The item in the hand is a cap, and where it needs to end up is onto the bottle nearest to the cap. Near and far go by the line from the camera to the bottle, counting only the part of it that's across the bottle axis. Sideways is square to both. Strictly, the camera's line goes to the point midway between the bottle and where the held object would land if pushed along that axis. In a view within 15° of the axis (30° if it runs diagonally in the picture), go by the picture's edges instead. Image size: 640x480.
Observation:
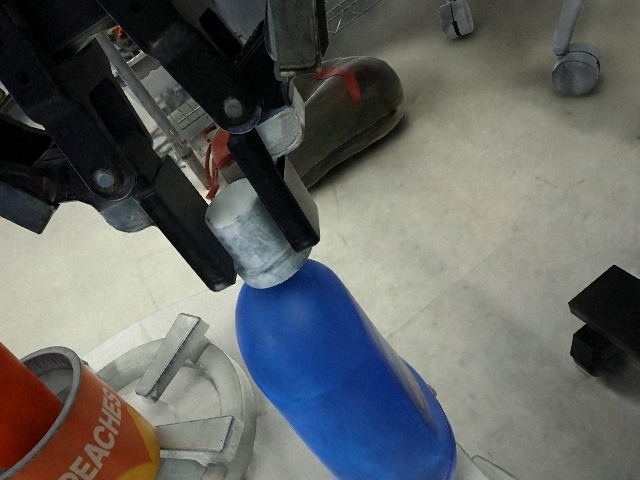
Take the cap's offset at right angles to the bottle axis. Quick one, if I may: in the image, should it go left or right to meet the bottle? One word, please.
left

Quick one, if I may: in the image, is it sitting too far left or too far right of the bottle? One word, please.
right

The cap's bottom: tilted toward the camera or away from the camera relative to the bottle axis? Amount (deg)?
2° toward

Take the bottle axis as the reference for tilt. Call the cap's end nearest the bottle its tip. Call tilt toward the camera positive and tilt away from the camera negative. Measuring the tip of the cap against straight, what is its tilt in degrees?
+2°

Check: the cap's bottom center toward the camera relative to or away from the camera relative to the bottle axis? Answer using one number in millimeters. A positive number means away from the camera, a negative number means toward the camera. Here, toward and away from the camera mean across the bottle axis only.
0

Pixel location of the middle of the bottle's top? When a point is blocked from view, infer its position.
[266, 283]

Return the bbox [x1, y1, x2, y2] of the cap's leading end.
[243, 223, 314, 289]

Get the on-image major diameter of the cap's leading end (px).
84

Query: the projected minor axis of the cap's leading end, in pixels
49

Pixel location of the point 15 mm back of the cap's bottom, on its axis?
[250, 223]

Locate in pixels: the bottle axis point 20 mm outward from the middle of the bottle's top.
[232, 240]

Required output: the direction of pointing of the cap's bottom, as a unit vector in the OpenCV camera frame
[0.49, 0.63, 0.60]

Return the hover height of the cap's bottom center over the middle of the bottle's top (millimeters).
6

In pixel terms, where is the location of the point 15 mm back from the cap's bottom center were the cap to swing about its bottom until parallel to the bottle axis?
[253, 221]

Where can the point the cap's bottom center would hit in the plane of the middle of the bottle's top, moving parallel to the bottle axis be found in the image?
[286, 266]

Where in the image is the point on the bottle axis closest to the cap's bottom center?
[256, 271]
